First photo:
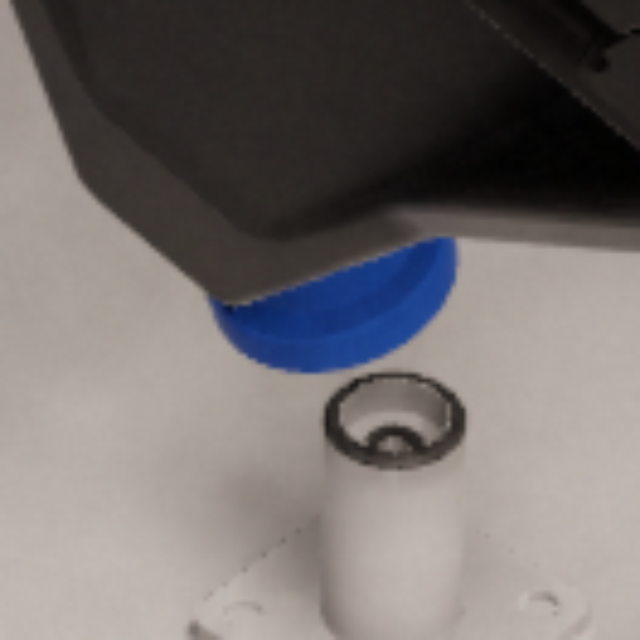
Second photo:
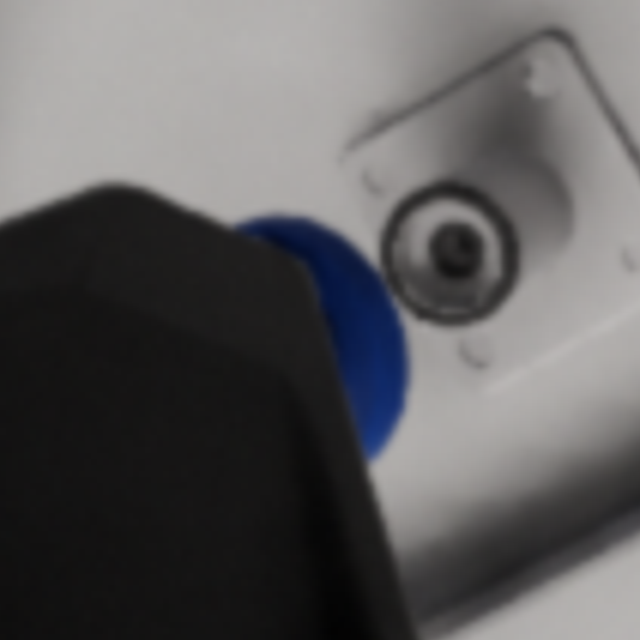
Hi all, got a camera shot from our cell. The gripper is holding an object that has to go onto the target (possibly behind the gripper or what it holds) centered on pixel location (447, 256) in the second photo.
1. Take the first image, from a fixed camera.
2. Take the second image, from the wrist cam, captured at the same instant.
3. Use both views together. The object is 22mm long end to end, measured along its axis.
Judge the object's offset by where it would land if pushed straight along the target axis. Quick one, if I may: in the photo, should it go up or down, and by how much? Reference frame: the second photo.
Up, 3 mm

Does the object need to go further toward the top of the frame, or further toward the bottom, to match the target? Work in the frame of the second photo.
Further toward the top

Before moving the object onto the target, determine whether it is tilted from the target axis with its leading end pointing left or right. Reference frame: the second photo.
Right

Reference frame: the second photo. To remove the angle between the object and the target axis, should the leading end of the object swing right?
No
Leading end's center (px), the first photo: (336, 281)
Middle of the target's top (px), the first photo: (395, 414)
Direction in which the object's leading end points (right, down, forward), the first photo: [0.23, 0.64, 0.73]
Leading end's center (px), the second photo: (297, 347)
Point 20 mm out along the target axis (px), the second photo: (343, 325)
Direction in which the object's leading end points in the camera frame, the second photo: [0.50, -0.06, 0.86]
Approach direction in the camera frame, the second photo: [0.26, 0.00, 0.97]
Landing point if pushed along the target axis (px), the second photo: (371, 299)
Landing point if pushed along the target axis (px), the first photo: (333, 459)

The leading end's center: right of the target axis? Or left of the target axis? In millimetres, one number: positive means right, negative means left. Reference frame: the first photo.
-4
